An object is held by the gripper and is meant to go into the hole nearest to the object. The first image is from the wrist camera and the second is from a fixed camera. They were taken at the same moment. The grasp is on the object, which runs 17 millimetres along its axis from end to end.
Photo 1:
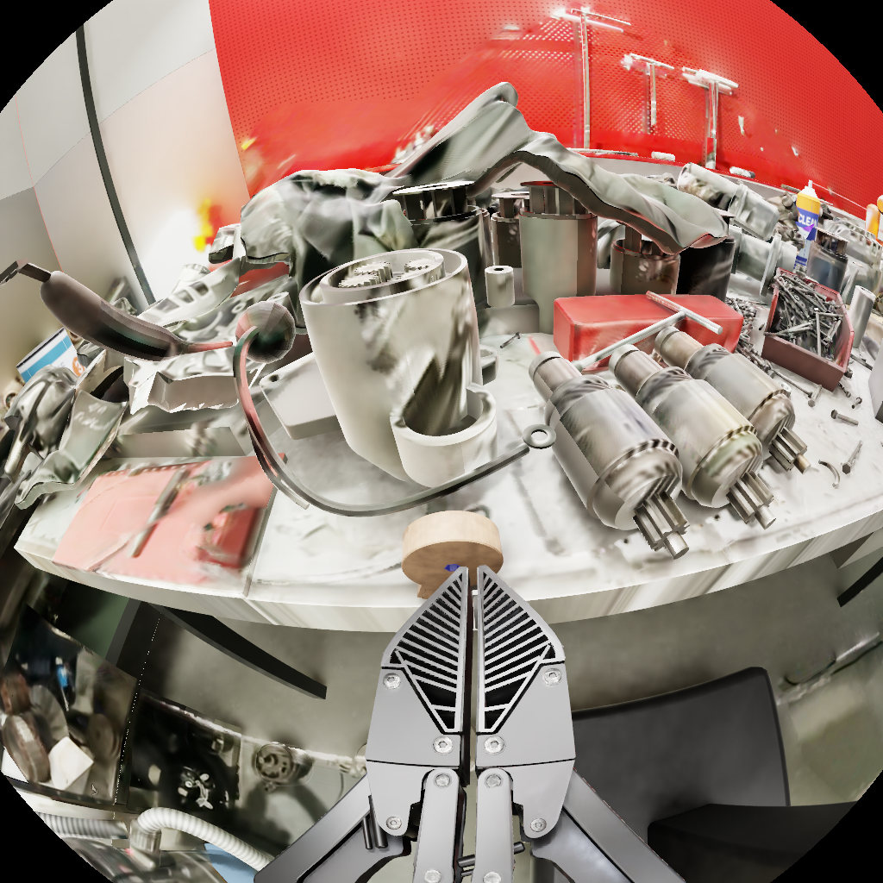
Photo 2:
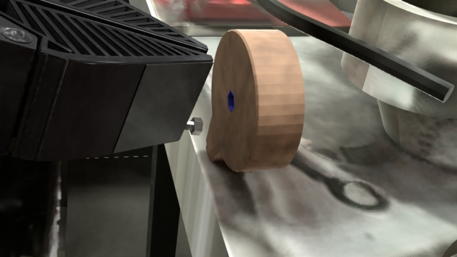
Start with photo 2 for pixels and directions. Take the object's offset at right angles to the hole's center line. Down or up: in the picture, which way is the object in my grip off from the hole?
down
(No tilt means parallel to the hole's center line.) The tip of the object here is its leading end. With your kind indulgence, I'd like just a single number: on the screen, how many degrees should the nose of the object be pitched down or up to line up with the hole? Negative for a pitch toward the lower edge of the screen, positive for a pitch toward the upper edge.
+9.3°
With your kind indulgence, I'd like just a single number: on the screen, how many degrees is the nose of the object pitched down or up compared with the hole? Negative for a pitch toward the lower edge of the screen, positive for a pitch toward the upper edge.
-9.3°
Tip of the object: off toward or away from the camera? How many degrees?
Away, 5.7°
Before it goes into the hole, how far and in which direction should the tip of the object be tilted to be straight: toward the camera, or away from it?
5.7° toward the camera
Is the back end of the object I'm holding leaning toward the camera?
Yes.
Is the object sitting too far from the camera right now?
No
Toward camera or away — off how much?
5.7 mm toward the camera.
